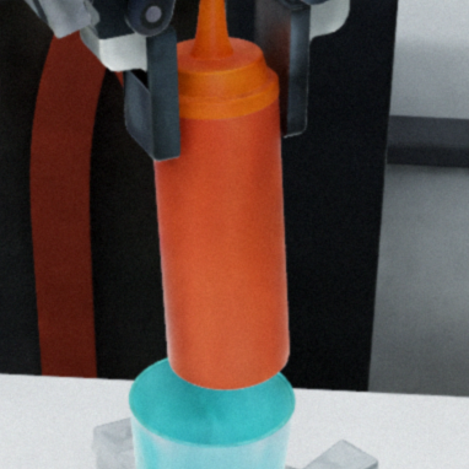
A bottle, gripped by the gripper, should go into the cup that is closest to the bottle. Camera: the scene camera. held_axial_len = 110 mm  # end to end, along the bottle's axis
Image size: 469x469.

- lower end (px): (229, 357)
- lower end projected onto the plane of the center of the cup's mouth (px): (227, 392)

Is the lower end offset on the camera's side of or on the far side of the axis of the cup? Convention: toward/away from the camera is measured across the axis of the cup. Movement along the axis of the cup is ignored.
far side
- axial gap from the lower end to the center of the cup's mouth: 12 mm
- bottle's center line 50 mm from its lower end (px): (219, 205)

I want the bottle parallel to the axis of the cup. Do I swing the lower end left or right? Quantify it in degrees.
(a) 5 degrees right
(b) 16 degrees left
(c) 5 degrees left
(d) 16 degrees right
c

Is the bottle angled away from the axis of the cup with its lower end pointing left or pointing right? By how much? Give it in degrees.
right, 5 degrees
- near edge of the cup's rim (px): (210, 444)
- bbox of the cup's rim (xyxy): [133, 353, 291, 444]
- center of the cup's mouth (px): (212, 397)
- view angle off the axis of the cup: 55 degrees
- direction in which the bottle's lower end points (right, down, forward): [0.03, 0.84, 0.53]
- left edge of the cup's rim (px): (132, 394)
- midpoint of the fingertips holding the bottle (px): (215, 133)
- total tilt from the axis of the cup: 5 degrees
